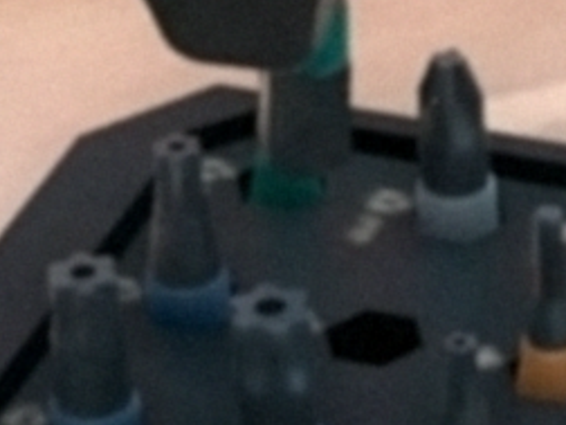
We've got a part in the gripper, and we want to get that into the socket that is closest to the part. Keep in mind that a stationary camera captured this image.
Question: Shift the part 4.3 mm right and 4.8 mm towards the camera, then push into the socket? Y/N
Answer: No. Tilt the part's tail end 4° left, pivoting on its leading end. Then make that move, and push it straight in.
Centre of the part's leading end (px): [305, 159]
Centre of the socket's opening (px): [374, 338]
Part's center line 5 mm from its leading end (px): [306, 103]
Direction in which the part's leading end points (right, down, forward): [-0.02, 0.86, 0.51]
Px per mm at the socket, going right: 13.1
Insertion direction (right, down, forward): [0.05, 0.86, 0.50]
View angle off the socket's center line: 56°
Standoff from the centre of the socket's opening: 13.4 mm
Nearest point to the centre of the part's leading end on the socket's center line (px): [364, 190]
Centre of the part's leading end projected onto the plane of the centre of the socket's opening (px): [315, 306]
